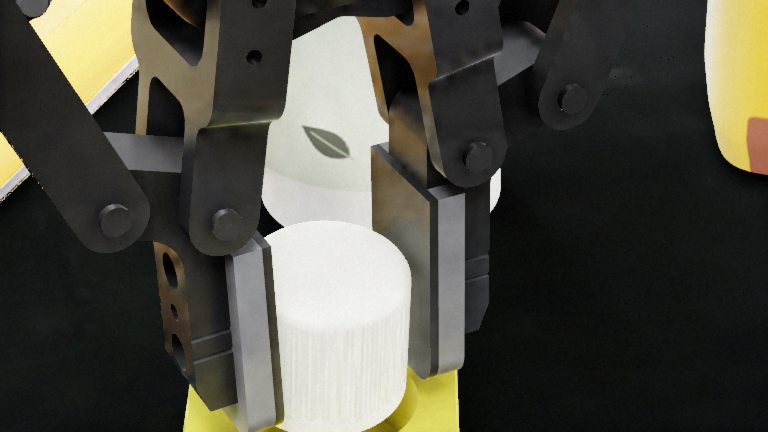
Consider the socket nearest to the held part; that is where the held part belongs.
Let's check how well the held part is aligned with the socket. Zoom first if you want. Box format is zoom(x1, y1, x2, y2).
zoom(160, 122, 470, 432)
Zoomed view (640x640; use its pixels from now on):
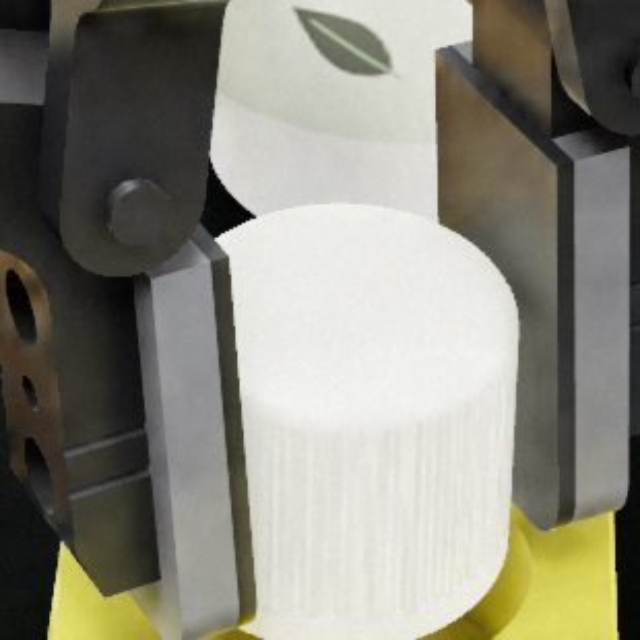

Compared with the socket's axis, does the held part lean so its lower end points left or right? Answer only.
Left

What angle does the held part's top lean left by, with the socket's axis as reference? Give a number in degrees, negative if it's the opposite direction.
-2

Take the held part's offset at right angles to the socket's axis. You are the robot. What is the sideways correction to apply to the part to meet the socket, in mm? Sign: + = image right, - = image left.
+1 mm

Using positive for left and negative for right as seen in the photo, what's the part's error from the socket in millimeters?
+1 mm

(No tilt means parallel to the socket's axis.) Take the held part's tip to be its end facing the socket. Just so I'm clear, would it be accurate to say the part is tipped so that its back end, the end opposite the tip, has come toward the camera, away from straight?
Yes

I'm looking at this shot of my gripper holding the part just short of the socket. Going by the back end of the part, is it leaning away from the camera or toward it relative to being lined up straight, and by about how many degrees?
Toward the camera, 6°

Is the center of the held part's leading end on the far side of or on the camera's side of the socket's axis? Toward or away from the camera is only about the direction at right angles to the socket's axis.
Far side

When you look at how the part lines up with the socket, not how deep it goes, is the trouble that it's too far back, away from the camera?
Yes

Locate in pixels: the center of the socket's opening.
(350, 569)

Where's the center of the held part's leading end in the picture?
(337, 533)

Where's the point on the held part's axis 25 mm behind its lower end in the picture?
(343, 308)

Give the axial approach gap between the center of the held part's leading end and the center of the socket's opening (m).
0.003 m

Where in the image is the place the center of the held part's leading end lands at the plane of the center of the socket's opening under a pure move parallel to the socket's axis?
(338, 556)
